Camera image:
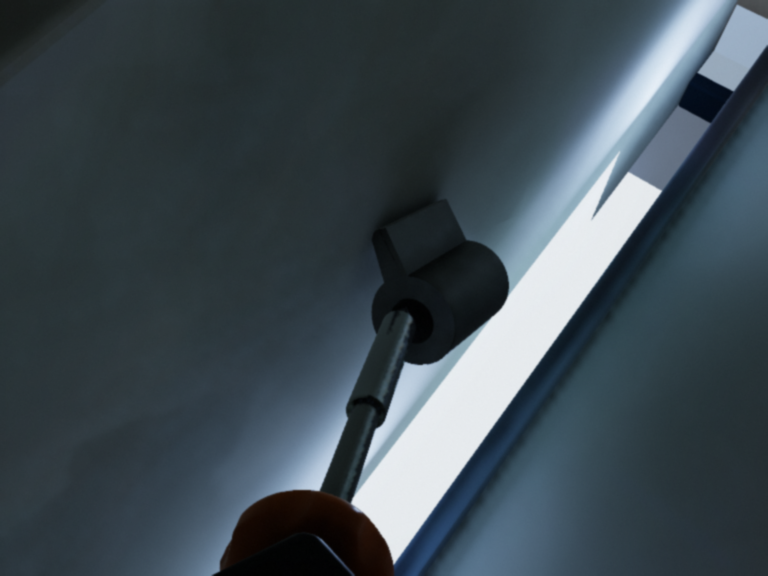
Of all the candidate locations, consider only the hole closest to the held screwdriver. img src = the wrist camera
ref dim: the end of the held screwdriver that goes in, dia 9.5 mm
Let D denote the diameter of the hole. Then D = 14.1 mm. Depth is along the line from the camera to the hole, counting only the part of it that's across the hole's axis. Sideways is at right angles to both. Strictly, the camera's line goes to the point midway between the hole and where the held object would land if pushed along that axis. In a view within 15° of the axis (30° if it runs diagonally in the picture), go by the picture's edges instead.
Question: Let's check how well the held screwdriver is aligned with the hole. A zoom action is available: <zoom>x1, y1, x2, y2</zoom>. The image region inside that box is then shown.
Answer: <zoom>330, 230, 480, 380</zoom>
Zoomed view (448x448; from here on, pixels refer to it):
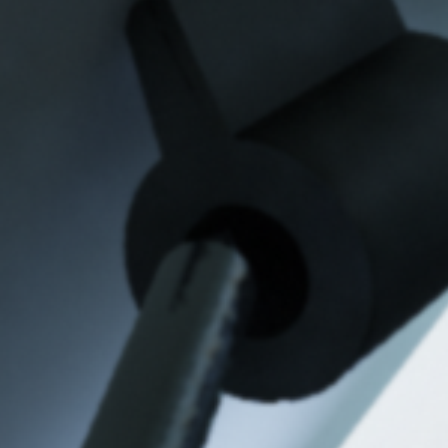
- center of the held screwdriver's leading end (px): (225, 235)
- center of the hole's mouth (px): (244, 272)
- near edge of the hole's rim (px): (294, 238)
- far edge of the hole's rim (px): (196, 305)
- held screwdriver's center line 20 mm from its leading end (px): (192, 328)
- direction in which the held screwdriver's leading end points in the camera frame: [0.17, -0.39, 0.90]
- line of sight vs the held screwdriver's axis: 26°
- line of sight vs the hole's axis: 34°
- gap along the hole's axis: 3.4 mm
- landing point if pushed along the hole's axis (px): (242, 224)
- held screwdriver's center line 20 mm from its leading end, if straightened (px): (121, 305)
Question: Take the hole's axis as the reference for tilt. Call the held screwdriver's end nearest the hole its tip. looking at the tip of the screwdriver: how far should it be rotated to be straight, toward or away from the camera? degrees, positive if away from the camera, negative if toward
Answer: -13°
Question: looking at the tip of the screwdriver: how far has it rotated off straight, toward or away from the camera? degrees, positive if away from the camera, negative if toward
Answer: +13°
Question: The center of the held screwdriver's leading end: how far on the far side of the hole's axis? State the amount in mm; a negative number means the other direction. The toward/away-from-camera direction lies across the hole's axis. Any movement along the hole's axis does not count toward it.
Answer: -2.9
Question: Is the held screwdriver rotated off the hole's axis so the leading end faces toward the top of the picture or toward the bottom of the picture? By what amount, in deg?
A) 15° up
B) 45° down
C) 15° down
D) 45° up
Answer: A
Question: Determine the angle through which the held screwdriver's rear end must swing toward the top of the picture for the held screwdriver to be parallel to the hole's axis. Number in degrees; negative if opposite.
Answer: 15
